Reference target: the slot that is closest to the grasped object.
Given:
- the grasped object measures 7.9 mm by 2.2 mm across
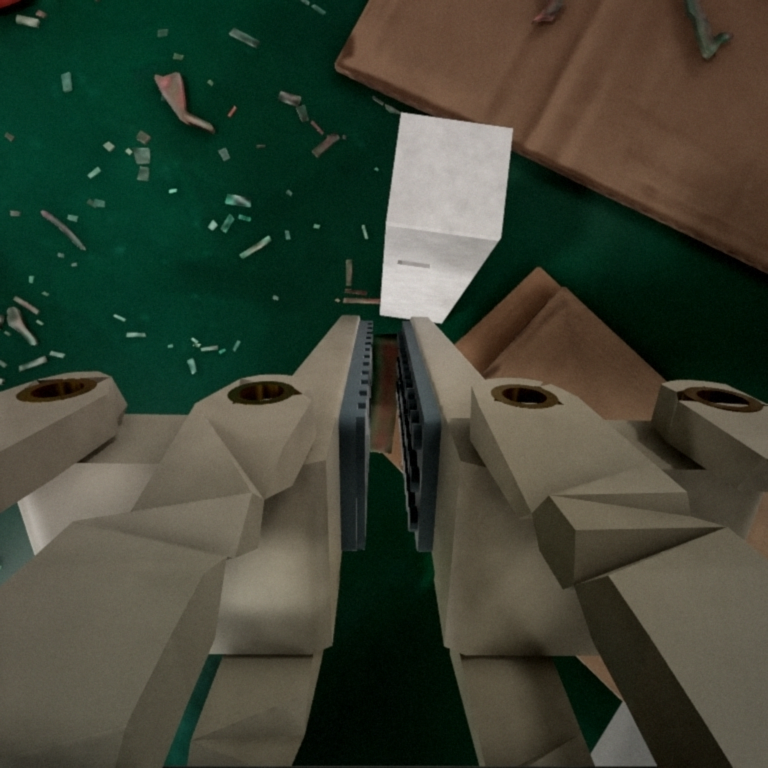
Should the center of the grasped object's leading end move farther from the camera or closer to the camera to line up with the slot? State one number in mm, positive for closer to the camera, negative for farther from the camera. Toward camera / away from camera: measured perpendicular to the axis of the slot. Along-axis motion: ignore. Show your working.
Leading end at (390, 331), slot at (414, 264)
Gap along the axis ≈ 19.1 mm
Pushed straight in, it lands at (400, 257)
Its miss has a component of 4.8 px closer to the camera
Scale that way ≈ 1.49 px/mm
Offset = 4.8 / 1.49 = 3.2 mm
=> -3.2
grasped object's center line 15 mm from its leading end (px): (383, 392)
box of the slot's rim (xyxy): [397, 259, 431, 268]
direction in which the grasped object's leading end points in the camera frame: [0.11, -0.99, 0.10]
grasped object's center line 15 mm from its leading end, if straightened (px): (382, 392)
